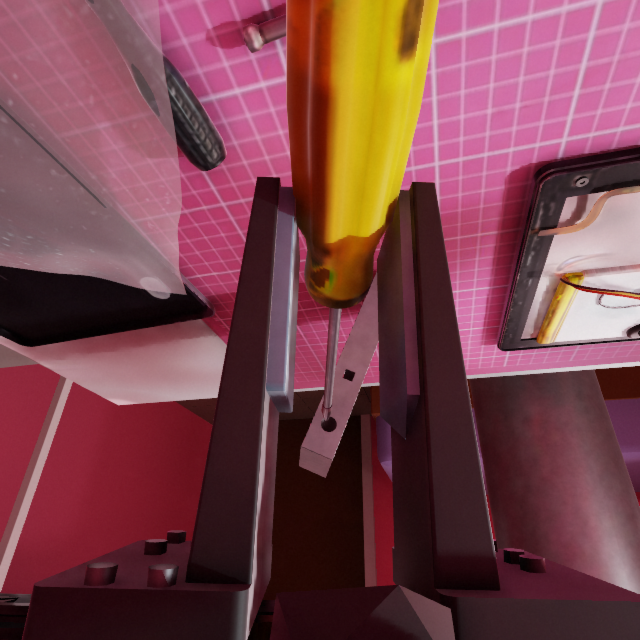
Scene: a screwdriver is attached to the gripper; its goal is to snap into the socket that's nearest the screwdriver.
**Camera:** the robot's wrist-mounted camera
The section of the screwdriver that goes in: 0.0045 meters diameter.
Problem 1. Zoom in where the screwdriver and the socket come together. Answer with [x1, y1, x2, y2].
[280, 370, 380, 470]
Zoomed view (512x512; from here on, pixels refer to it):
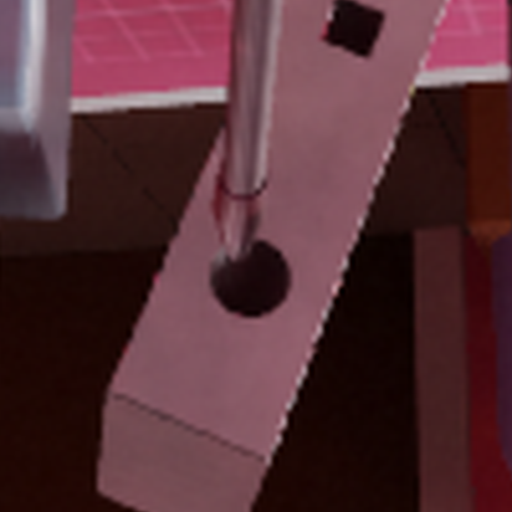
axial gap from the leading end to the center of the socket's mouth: 15.7 mm
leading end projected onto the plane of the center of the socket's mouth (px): (223, 301)
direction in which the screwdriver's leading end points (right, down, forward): [-0.01, 0.54, 0.84]
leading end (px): (236, 248)
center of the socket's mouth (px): (250, 277)
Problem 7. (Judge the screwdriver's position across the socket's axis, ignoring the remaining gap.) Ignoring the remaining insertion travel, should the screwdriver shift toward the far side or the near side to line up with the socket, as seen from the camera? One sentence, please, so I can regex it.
It should shift toward the far side.
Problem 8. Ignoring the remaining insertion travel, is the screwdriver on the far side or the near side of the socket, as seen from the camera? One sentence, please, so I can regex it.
It is on the near side.
